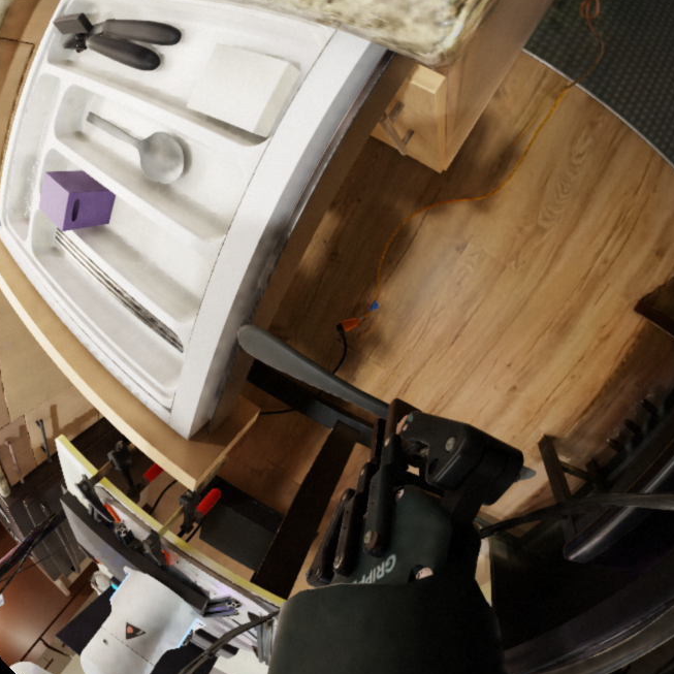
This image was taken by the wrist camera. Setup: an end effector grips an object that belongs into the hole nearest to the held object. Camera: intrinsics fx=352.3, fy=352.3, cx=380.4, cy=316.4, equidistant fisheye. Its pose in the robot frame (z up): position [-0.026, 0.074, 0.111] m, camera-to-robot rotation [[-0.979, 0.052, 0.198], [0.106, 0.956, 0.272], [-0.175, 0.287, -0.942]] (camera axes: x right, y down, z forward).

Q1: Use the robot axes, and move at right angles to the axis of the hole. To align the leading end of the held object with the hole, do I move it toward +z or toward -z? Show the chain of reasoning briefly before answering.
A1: Move toward the bottom of the picture ≈ 2.9 mm, along [0.48, 0.67, 0.57]
Move away from the viewer ≈ 13.5 mm, along [0.33, 0.46, -0.82]
z: 2.9 × 0.57 + 13.5 × -0.82 = -9.4 mm
So: -z
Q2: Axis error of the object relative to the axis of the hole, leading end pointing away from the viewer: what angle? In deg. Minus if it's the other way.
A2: -8
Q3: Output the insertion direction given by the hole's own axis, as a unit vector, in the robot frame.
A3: [0.81, -0.59, 0.00]
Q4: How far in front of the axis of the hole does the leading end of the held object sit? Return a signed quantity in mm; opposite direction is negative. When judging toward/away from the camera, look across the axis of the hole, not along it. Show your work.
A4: Leading end at (238, 330), hole at (75, 210)
Gap along the axis ≈ 195.9 mm
Pushed straight in, it lands at (69, 200)
Its miss has a component of 11.4 px toward the viewer
Scale that way ≈ 0.85 px/mm
Offset = 11.4 / 0.85 = 13.4 mm
So: 13.4
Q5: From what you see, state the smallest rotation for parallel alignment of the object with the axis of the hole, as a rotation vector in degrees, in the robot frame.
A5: [5, 7, 2]
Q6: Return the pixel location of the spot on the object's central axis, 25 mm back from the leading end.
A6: (274, 352)
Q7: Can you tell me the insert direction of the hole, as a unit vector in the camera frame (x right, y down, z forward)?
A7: [-0.85, -0.52, 0.00]
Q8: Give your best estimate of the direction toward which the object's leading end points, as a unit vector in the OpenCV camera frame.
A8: [-0.86, -0.50, -0.14]
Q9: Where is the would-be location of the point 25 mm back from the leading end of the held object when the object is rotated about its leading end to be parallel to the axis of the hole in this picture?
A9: (273, 354)
